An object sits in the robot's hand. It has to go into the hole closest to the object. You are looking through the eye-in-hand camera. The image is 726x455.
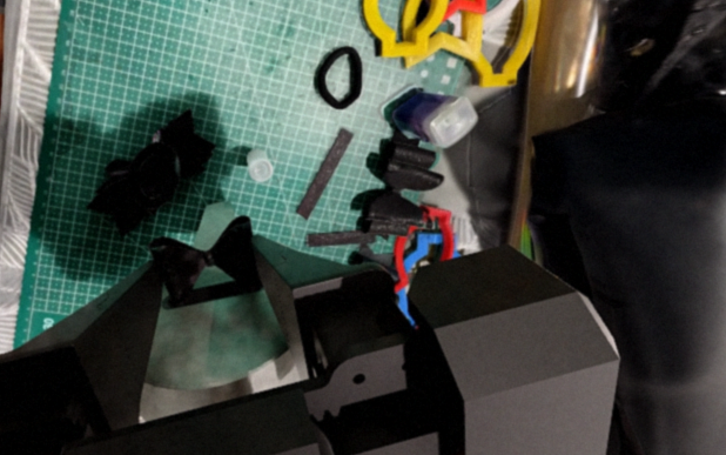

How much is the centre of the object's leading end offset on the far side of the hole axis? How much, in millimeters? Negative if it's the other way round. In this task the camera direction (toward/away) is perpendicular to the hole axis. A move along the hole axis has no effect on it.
-0.1
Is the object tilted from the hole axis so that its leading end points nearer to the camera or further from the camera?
Further
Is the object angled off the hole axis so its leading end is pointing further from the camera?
Yes
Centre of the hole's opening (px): [216, 292]
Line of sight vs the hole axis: 54°
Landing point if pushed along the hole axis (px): [216, 292]
